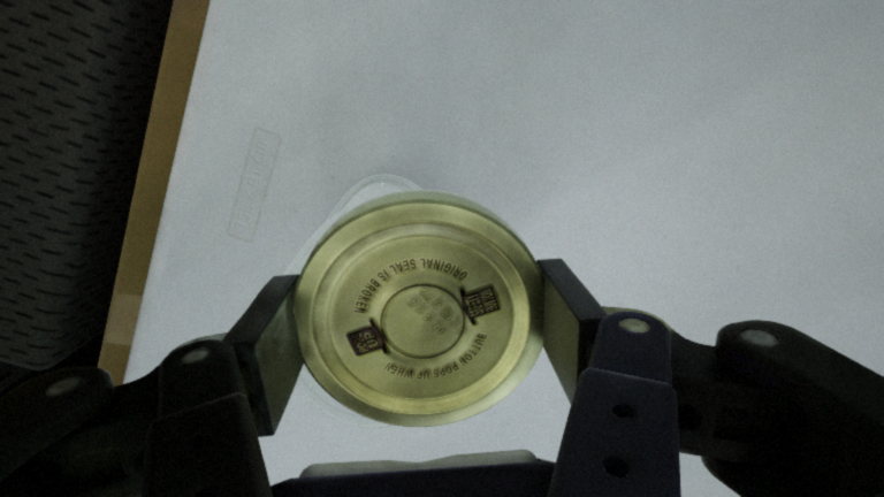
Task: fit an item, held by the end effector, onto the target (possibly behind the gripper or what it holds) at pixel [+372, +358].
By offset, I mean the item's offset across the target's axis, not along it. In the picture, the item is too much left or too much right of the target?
Too much right

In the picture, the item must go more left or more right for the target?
More left

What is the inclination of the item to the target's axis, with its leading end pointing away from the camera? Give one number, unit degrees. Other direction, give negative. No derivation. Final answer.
-4

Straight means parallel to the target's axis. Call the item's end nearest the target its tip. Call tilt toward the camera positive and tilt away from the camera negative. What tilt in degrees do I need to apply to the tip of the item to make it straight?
-4°

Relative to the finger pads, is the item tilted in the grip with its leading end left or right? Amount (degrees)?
0°

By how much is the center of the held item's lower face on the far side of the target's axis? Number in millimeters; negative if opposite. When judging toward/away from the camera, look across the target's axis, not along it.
-32.3

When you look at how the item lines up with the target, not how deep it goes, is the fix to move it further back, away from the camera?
Yes

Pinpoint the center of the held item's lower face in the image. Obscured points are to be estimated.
(422, 305)

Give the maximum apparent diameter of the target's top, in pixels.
165 px

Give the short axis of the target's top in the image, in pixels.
146 px

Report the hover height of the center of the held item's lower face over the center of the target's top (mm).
26.3 mm

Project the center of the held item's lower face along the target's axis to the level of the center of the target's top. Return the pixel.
(420, 274)
